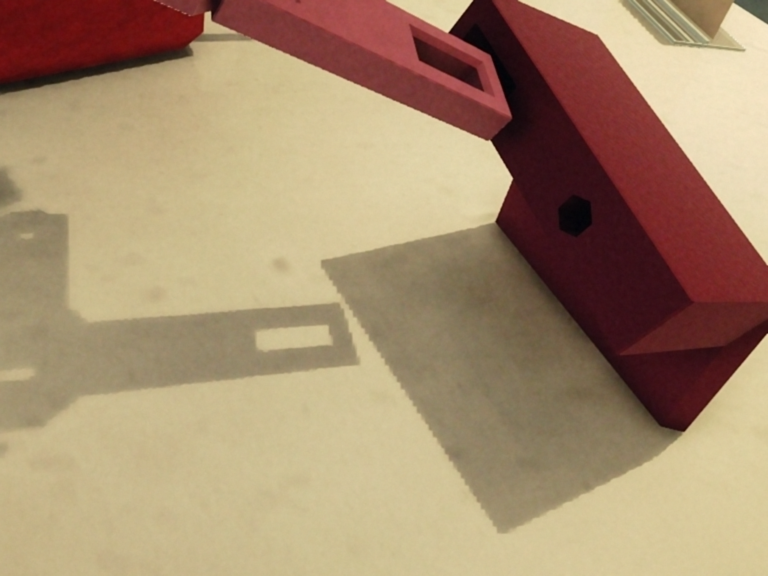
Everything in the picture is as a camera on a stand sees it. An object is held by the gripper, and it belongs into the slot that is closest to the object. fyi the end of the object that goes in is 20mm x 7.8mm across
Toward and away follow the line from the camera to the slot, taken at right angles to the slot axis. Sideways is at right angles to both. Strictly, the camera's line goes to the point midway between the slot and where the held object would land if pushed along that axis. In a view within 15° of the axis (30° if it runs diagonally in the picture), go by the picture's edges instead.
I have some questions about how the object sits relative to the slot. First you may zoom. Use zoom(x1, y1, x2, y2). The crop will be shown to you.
zoom(200, 0, 590, 390)
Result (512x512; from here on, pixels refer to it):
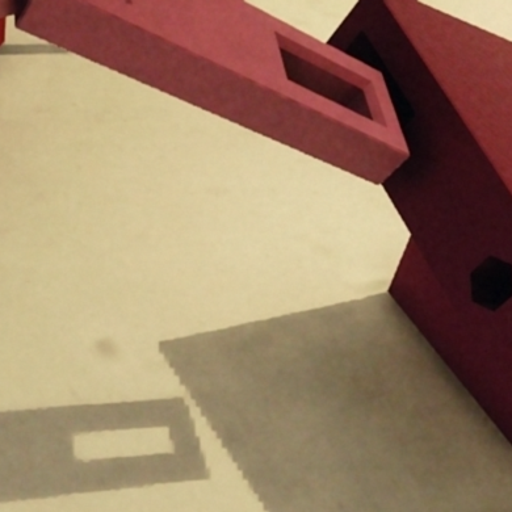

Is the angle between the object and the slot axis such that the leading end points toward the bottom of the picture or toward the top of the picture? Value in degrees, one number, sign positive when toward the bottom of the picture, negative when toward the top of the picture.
8

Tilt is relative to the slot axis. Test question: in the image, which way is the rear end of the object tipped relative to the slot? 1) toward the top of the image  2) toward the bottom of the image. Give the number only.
1

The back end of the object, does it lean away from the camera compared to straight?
Yes

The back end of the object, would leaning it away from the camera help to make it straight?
No

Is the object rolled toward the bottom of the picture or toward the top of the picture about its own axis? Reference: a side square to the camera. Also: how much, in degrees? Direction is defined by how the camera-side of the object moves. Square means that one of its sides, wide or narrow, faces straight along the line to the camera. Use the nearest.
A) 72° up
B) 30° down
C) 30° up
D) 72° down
B

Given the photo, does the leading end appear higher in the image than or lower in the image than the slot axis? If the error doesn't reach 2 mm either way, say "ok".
lower

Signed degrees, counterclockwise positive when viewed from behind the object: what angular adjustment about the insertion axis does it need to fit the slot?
+4

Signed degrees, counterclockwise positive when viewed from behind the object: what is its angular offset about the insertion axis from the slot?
-4

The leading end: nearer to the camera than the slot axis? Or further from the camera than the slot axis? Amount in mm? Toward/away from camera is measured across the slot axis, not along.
8.1 mm nearer
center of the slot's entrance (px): (372, 89)
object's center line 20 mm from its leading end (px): (287, 83)
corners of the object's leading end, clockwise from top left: (382, 72), (411, 156), (378, 187), (352, 103)
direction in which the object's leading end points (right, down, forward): [0.80, 0.20, 0.56]
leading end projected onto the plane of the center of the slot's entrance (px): (394, 132)
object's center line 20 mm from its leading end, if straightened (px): (295, 104)
